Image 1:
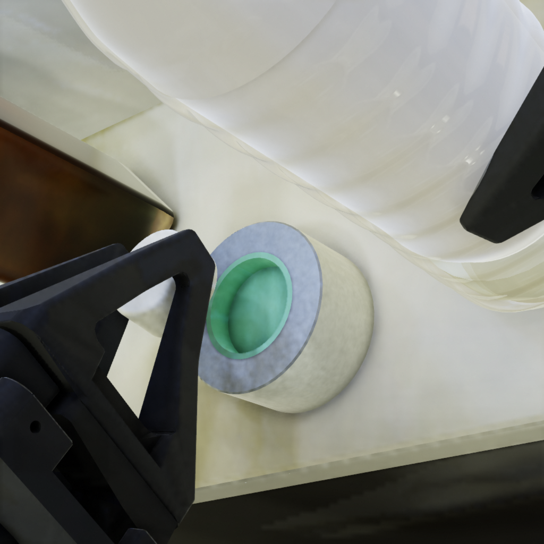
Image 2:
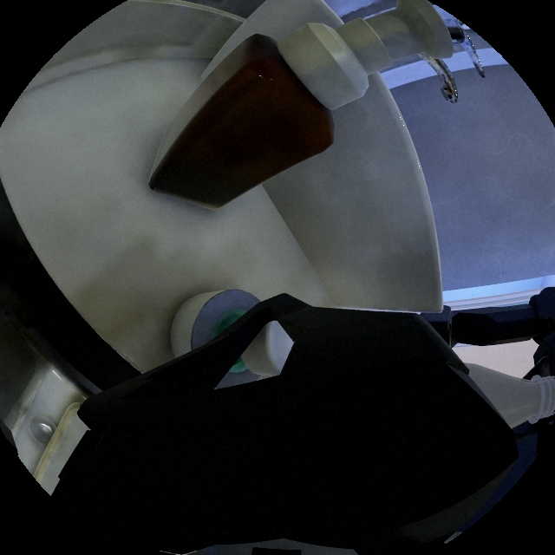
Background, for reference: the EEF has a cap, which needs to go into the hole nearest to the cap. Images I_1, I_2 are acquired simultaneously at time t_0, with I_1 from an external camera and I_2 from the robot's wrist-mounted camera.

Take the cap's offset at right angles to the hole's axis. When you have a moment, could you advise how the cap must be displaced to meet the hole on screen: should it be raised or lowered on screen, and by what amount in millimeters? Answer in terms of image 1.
Raised, 5.6 mm
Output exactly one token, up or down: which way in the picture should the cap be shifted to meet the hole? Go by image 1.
up
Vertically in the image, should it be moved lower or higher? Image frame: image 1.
Higher
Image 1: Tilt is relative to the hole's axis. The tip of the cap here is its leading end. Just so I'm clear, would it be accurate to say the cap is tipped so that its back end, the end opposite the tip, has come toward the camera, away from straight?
No
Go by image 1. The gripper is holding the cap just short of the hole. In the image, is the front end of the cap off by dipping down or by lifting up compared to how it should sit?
down
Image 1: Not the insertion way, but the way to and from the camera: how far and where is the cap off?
3.9 mm too far from the camera
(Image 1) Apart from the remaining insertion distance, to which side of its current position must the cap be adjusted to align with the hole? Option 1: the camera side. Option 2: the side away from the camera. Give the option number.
1
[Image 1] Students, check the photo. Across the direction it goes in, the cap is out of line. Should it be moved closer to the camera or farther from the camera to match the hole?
Closer
